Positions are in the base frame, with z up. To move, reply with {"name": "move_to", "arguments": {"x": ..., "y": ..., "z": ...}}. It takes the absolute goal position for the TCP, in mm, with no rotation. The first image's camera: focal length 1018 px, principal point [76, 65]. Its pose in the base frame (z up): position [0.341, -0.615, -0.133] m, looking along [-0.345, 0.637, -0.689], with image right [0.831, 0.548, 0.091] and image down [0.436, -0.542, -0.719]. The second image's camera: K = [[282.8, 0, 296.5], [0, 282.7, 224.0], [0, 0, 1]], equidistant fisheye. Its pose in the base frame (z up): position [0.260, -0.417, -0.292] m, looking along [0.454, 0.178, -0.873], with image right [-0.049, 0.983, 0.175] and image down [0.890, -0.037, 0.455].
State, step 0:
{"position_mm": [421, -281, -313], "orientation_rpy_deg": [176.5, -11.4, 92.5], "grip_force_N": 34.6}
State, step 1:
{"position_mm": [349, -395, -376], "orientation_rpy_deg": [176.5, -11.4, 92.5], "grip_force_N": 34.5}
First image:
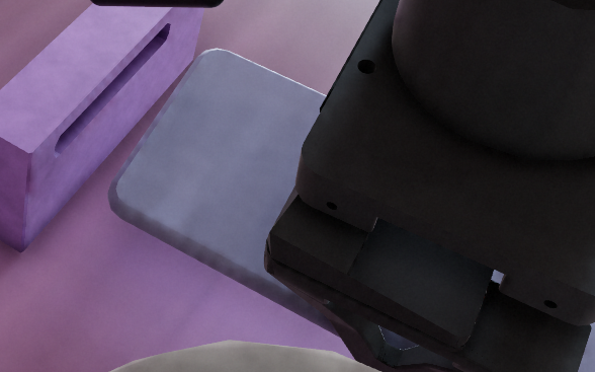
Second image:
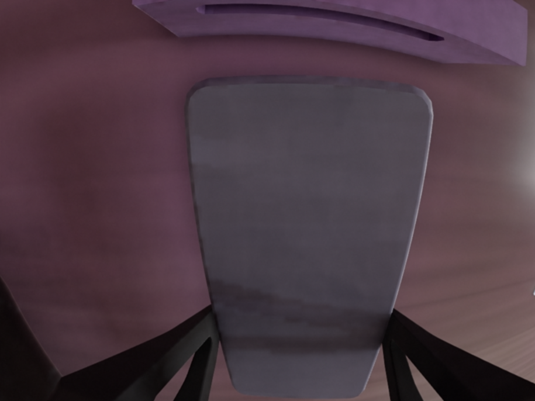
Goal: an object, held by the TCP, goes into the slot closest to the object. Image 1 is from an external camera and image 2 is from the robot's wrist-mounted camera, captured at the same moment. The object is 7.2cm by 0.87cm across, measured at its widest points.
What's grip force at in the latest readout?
34.5 N
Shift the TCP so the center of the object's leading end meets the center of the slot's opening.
{"name": "move_to", "arguments": {"x": 330, "y": -390, "z": -376}}
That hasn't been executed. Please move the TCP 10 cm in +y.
{"name": "move_to", "arguments": {"x": 349, "y": -295, "z": -376}}
